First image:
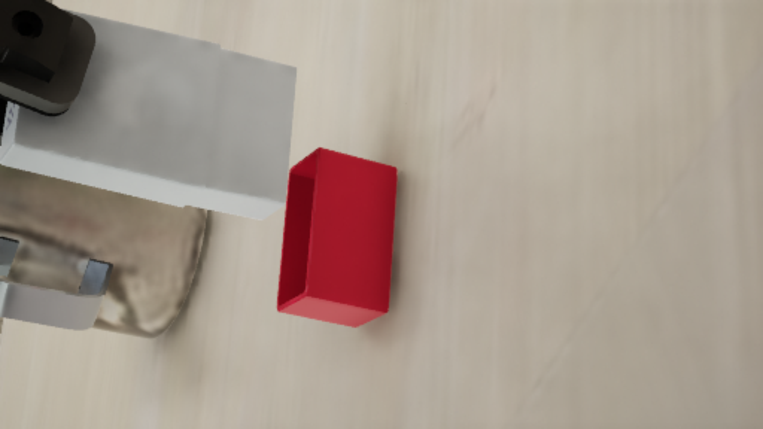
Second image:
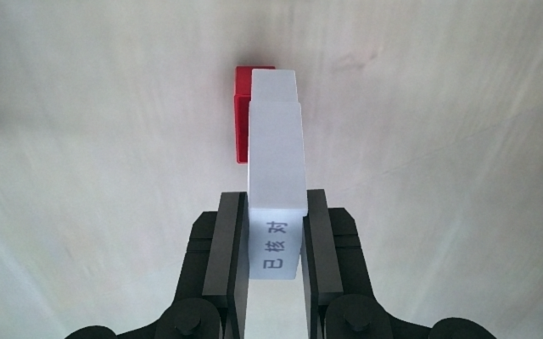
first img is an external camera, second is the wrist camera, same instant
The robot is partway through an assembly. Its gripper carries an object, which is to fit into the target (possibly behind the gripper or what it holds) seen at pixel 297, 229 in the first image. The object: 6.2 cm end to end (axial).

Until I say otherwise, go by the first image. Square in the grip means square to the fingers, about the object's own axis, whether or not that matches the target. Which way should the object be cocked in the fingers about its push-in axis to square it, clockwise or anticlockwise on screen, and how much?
anticlockwise, 5.6°
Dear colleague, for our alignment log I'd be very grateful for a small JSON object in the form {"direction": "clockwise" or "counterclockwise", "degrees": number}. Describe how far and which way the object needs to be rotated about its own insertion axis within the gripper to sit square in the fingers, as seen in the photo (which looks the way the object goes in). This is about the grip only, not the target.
{"direction": "counterclockwise", "degrees": 5.6}
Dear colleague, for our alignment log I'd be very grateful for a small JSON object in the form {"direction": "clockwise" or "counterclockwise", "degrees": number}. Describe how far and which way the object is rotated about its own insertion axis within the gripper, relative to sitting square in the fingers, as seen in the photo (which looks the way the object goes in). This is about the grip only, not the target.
{"direction": "clockwise", "degrees": 5.6}
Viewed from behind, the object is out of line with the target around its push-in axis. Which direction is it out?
Clockwise
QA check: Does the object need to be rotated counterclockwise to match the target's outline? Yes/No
Yes
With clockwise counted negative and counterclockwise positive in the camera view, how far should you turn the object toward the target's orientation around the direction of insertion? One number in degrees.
+1.6°
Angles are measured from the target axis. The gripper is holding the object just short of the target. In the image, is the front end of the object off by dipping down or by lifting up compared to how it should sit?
up
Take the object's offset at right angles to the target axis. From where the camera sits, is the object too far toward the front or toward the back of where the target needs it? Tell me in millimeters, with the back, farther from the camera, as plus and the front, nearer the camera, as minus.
+2.0 mm
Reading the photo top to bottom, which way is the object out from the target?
Toward the top
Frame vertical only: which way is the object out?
Toward the top
